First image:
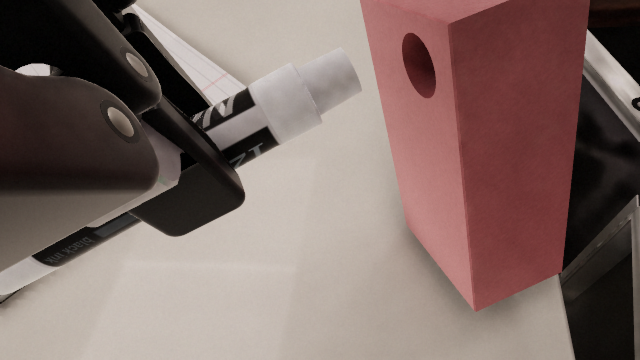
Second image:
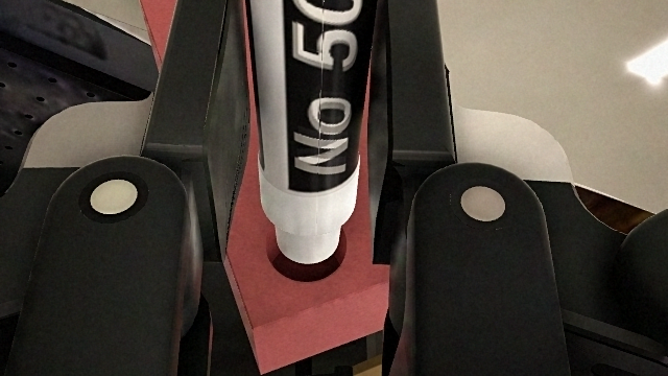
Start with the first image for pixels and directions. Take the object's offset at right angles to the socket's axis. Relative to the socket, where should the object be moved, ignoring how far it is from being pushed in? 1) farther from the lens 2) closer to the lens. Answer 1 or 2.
1
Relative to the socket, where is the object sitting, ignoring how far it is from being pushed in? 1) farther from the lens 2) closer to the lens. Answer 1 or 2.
2
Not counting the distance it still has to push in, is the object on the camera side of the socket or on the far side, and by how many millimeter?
On the camera side, 5.1 mm.
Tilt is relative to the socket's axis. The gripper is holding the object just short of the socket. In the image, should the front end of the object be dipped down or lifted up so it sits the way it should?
down
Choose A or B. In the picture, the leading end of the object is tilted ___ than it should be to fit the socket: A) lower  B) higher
B
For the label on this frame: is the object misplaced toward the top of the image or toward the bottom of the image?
Top
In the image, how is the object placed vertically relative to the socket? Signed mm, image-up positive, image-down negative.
+5.5 mm
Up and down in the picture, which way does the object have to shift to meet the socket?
Down
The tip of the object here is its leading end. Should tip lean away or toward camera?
away
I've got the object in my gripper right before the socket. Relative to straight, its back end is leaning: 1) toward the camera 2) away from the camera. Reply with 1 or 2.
2
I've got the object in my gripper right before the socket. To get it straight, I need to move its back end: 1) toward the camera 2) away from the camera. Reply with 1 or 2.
1
